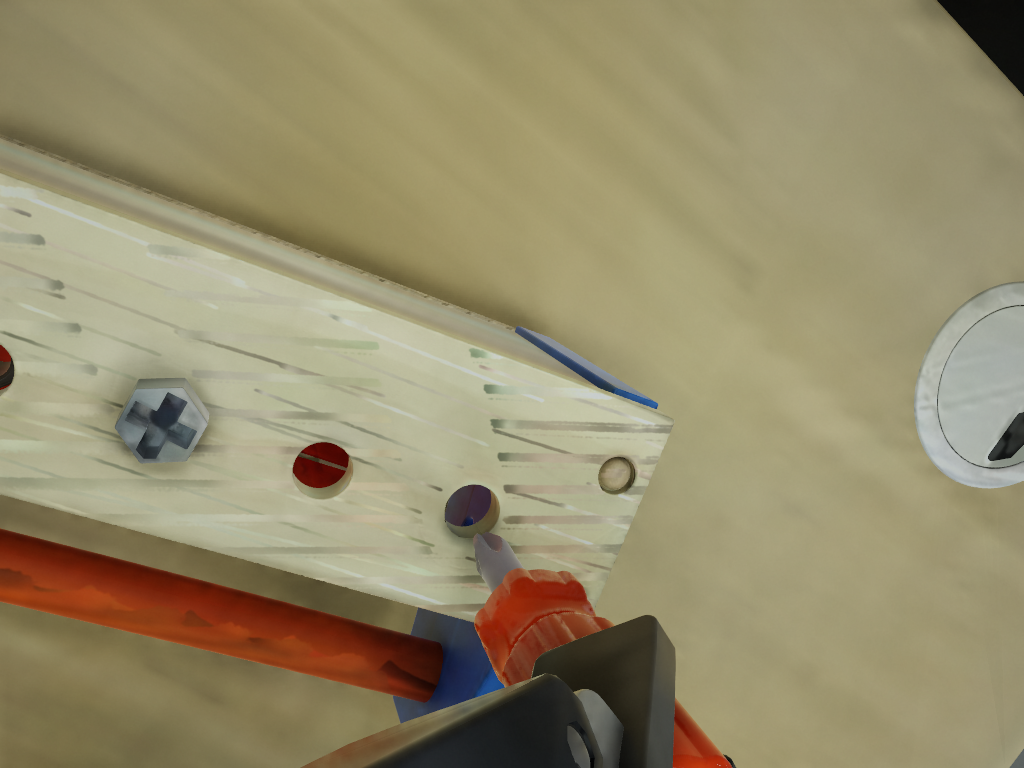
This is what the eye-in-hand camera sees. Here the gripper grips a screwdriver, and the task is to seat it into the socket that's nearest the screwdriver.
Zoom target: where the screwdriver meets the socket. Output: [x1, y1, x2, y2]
[380, 460, 540, 620]
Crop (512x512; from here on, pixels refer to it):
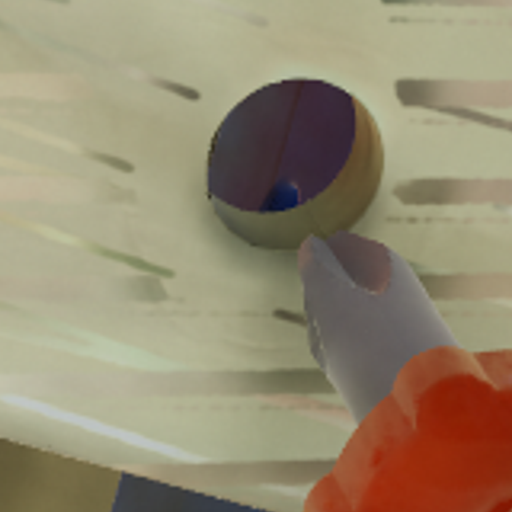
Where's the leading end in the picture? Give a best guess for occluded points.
(327, 257)
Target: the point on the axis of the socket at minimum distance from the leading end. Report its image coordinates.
(303, 178)
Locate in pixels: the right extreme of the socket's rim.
(383, 157)
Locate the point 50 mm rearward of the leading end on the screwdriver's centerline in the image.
(474, 489)
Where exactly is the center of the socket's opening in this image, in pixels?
(295, 166)
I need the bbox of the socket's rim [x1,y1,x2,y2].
[207, 79, 382, 251]
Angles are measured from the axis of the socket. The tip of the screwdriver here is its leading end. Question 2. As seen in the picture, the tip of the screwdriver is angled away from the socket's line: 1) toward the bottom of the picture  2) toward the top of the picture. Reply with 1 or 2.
1
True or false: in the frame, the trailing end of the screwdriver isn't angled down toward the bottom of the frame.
True
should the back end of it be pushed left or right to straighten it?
right
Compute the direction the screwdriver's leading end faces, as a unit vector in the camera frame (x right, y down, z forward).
[-0.22, -0.16, 0.96]
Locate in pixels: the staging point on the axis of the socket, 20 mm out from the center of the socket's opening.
(355, 256)
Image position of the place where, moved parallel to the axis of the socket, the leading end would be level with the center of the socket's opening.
(319, 244)
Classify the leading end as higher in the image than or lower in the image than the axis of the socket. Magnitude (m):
lower, 0.007 m
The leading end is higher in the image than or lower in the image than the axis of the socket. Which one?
lower
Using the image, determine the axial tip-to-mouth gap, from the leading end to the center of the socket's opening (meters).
0.003 m
